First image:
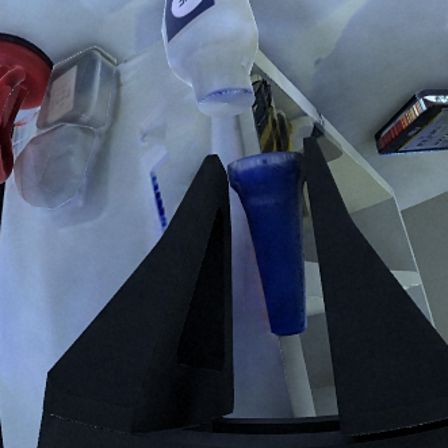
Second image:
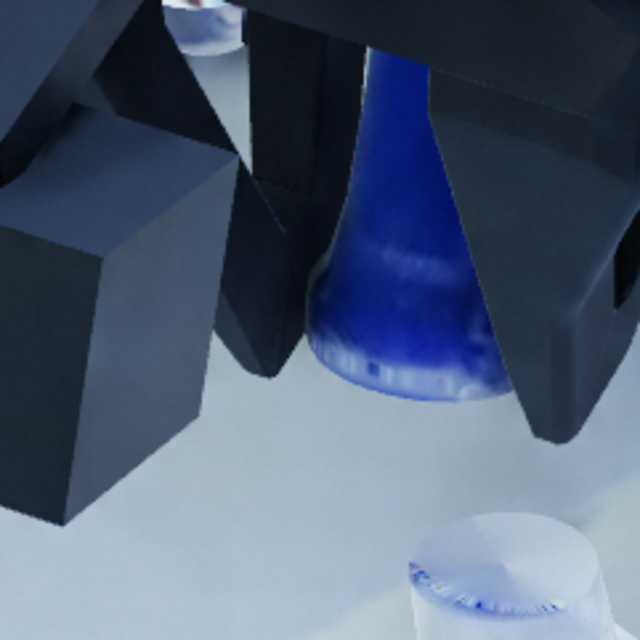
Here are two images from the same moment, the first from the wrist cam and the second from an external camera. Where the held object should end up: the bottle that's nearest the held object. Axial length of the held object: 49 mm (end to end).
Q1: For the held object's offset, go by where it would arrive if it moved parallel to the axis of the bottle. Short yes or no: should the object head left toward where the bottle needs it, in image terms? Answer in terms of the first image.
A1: Yes
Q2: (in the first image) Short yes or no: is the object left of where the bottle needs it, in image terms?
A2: No
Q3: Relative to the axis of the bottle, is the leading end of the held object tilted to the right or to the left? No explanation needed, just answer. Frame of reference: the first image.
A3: Right
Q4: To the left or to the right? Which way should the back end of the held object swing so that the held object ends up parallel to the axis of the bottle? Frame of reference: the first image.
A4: Right
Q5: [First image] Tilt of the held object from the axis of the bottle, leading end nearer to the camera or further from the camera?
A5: Nearer
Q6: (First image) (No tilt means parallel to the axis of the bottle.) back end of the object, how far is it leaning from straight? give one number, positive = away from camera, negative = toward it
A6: +9°
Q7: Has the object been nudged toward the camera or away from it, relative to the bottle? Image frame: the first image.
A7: Away from it
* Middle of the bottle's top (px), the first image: (226, 103)
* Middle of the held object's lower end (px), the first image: (265, 162)
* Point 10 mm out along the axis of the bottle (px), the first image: (230, 131)
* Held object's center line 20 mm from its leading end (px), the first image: (276, 230)
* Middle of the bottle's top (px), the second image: (504, 565)
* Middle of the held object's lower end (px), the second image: (427, 346)
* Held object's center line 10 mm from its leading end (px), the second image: (432, 249)
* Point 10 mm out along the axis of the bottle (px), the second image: (497, 478)
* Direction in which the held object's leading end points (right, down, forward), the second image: [-0.09, 0.87, 0.49]
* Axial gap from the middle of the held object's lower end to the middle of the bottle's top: 20.2 mm
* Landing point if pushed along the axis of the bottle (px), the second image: (443, 522)
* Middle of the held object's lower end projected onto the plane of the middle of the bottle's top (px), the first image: (254, 104)
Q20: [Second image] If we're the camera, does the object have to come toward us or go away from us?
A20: toward us
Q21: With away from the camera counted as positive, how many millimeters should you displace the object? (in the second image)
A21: -7.5 mm
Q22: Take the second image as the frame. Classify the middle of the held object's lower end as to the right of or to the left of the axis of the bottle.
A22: Left
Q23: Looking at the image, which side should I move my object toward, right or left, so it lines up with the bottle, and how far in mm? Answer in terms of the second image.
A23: Right, 5.3 mm
